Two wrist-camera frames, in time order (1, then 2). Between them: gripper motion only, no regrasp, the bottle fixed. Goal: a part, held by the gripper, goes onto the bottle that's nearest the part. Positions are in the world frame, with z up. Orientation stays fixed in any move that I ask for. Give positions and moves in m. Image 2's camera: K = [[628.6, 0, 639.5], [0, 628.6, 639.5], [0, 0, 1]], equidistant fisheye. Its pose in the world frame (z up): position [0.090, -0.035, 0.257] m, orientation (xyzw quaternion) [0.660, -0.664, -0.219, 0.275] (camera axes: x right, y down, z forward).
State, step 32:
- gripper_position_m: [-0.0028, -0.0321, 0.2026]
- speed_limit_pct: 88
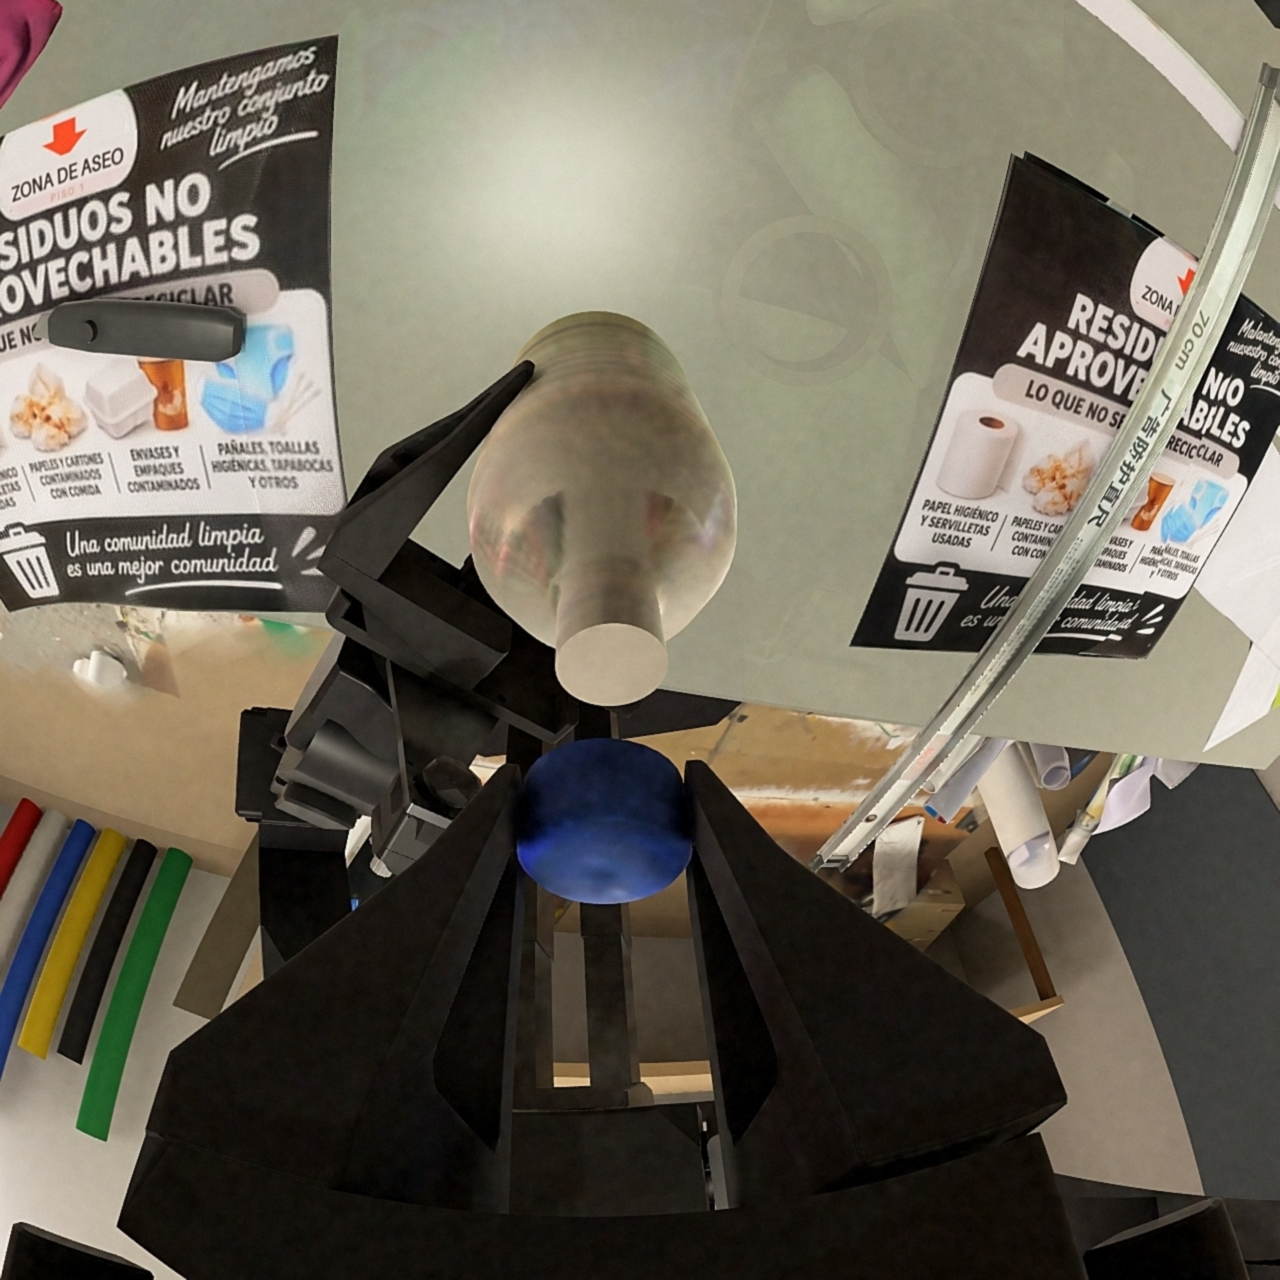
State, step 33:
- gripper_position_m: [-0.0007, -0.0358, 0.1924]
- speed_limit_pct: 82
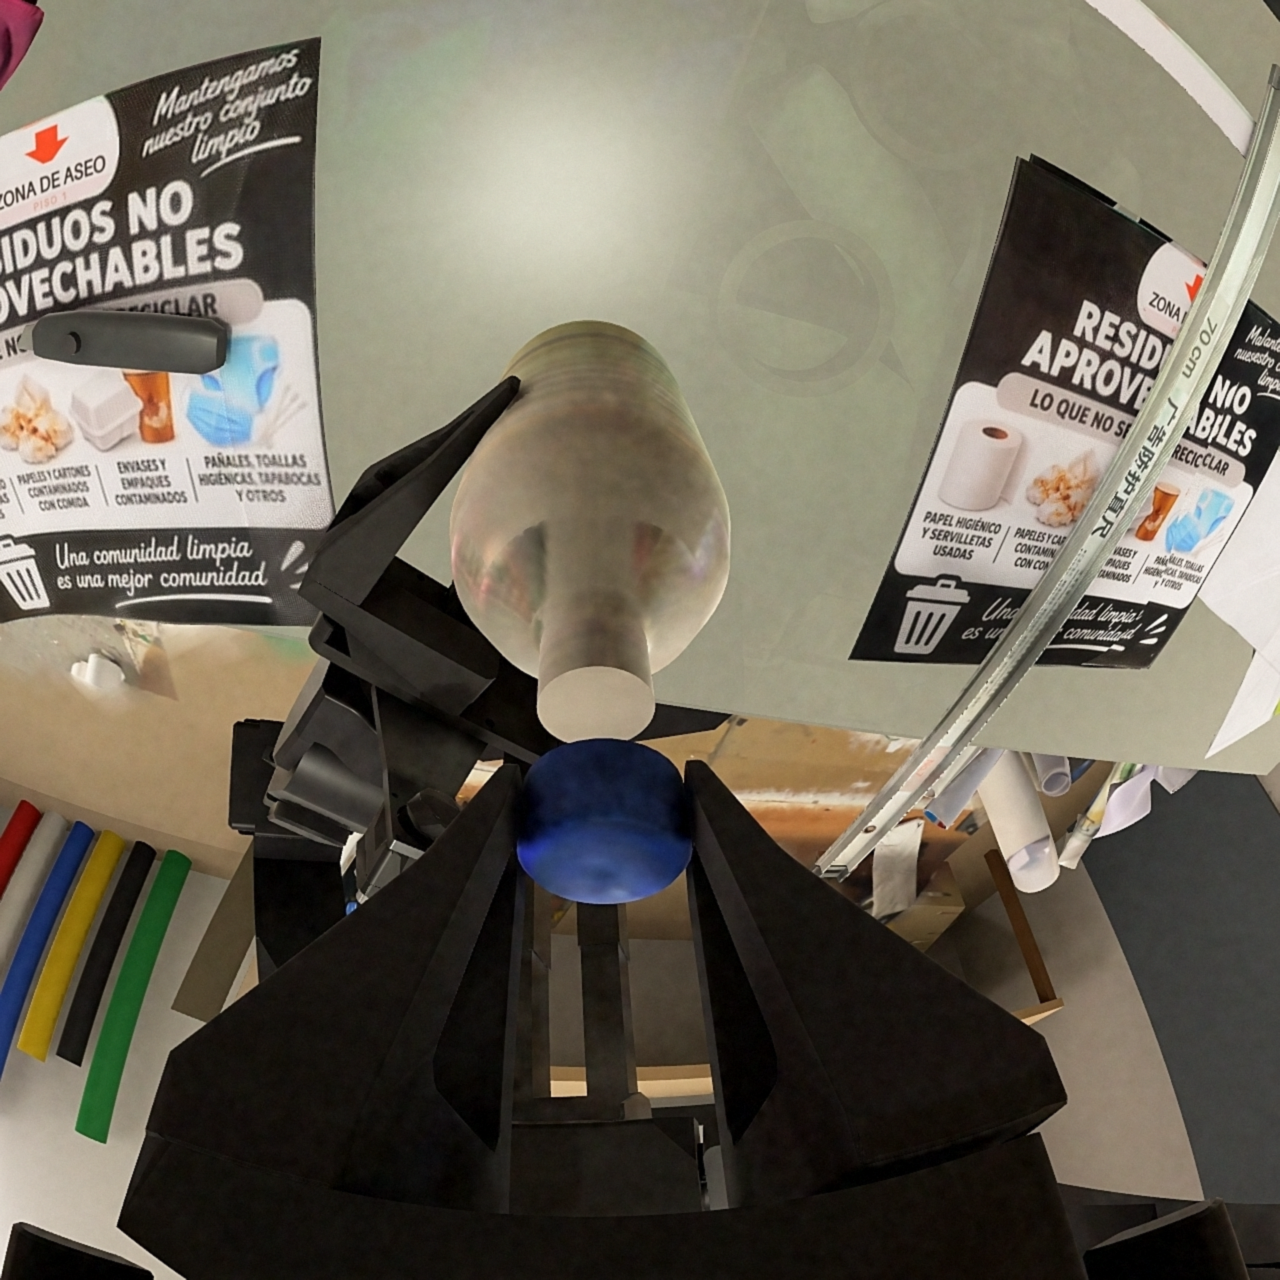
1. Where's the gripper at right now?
[-0.0007, -0.0358, 0.1924]
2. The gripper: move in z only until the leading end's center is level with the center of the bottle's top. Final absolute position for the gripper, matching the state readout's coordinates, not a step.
[-0.0007, -0.0358, 0.1693]
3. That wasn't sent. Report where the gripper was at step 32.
[-0.0028, -0.0321, 0.2026]
